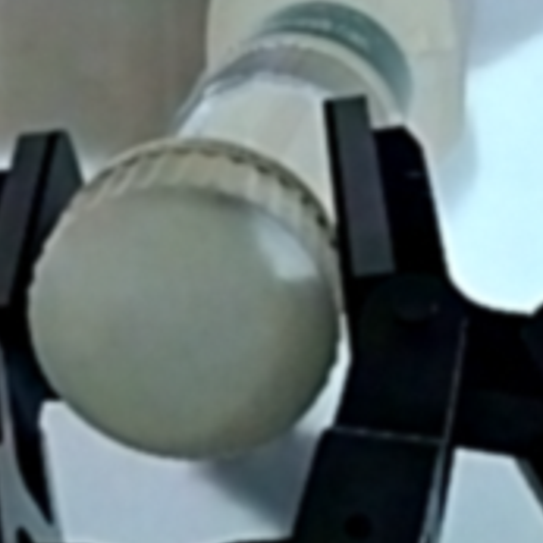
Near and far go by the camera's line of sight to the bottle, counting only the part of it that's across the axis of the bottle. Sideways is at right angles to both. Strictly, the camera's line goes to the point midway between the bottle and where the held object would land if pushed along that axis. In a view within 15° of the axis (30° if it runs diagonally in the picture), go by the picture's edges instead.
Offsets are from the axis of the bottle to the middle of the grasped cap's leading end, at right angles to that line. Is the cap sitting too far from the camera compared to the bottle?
Yes
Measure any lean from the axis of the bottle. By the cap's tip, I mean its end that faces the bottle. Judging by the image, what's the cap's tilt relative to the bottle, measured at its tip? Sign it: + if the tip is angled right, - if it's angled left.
-6°
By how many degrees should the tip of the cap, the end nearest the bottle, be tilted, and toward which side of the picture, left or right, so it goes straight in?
6° to the right
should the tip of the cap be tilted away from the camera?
no
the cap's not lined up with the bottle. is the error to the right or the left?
to the left
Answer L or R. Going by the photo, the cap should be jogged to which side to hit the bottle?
R
